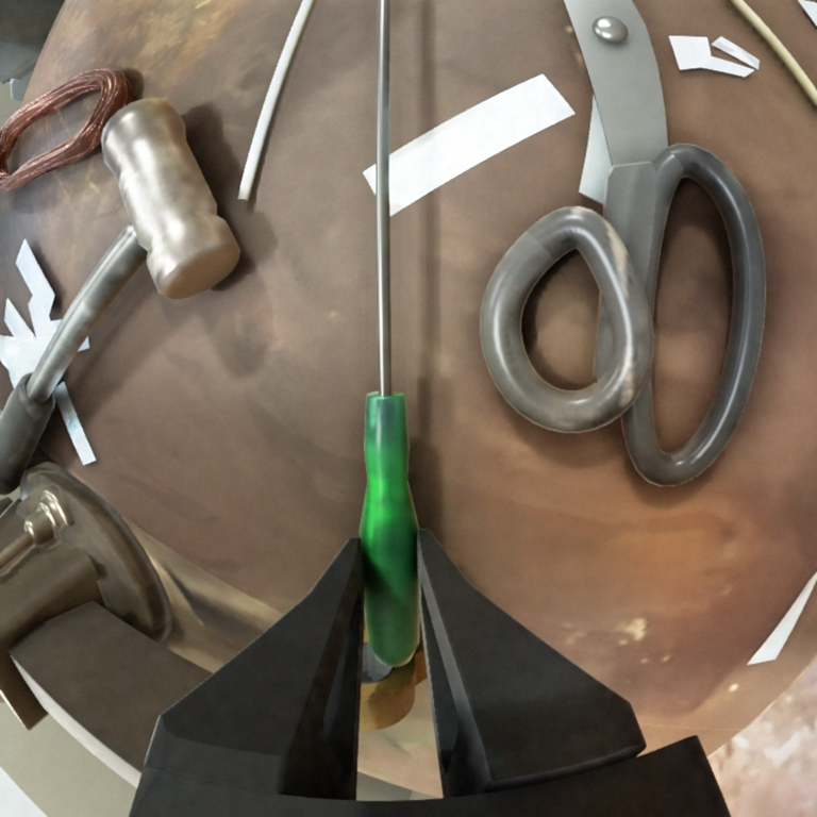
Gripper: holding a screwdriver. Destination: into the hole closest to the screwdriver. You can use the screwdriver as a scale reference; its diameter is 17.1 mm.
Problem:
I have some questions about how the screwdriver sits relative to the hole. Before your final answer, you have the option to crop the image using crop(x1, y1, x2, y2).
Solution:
crop(300, 500, 520, 720)
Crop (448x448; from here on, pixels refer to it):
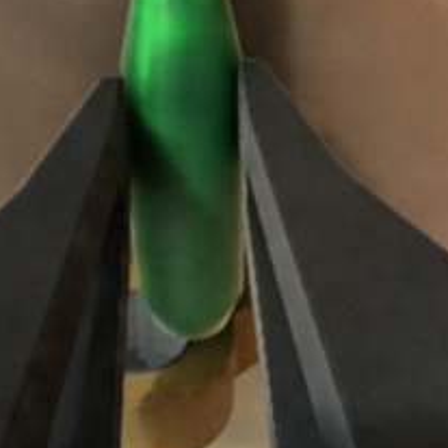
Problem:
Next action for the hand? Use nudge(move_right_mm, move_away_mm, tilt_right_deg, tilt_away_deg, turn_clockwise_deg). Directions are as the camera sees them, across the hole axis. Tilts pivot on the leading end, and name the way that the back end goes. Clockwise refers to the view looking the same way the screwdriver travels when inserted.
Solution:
nudge(-9.6, -1.9, 1, 0, 0)
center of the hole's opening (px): [135, 330]
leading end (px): [191, 315]
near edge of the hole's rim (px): [135, 370]
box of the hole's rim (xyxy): [82, 293, 188, 369]
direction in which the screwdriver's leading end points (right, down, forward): [0.01, 0.97, 0.26]
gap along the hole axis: 1 mm
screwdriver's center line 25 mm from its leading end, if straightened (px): [190, 211]
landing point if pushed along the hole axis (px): [191, 320]
